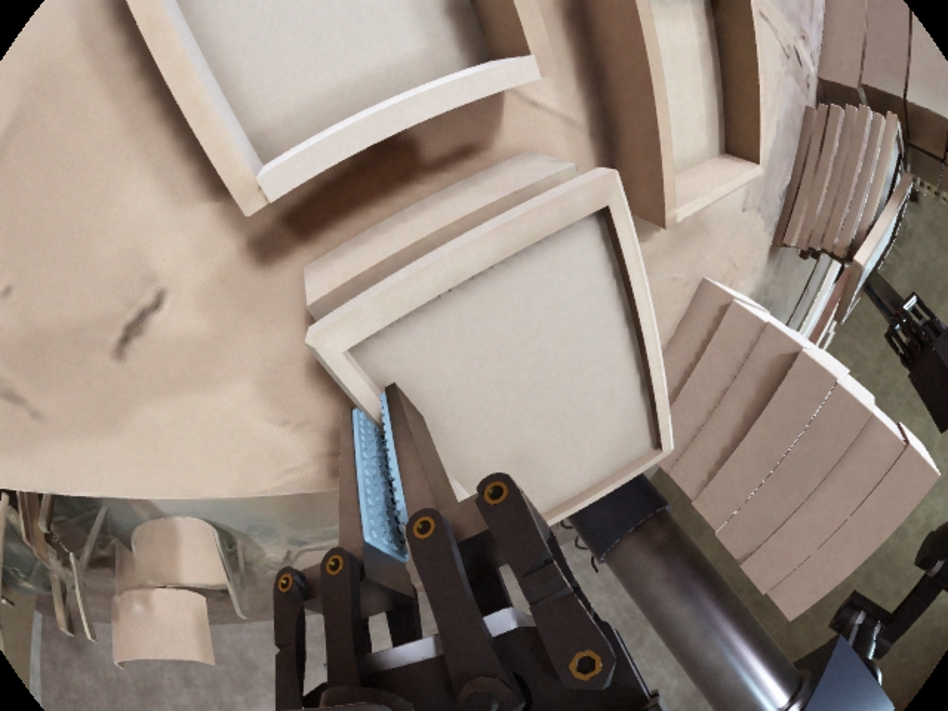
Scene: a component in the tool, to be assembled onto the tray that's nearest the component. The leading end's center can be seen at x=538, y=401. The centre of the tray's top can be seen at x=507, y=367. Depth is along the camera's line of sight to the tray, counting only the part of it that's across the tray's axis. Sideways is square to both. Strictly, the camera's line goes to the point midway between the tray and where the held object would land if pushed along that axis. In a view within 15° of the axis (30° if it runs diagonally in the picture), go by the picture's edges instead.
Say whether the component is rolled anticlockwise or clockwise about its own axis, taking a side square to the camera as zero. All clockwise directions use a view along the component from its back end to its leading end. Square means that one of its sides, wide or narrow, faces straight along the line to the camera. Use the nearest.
Clockwise
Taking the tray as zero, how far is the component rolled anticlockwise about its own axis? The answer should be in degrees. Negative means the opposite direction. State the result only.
4
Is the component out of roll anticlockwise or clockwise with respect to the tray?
Anticlockwise
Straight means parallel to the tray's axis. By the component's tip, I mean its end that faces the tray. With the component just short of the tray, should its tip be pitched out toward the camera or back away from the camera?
Out toward the camera
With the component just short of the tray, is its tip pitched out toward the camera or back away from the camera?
Back away from the camera
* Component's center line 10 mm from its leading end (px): x=546, y=414
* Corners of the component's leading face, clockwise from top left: x=307, y=328, x=601, y=166, x=664, y=438, x=493, y=536
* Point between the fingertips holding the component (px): x=384, y=420
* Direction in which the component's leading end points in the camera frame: [-0.24, -0.49, 0.84]
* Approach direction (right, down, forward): [-0.42, -0.56, 0.72]
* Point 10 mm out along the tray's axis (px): x=516, y=378
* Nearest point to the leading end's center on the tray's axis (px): x=537, y=404
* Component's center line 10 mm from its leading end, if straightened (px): x=549, y=415
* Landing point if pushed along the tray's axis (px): x=507, y=364
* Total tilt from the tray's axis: 13°
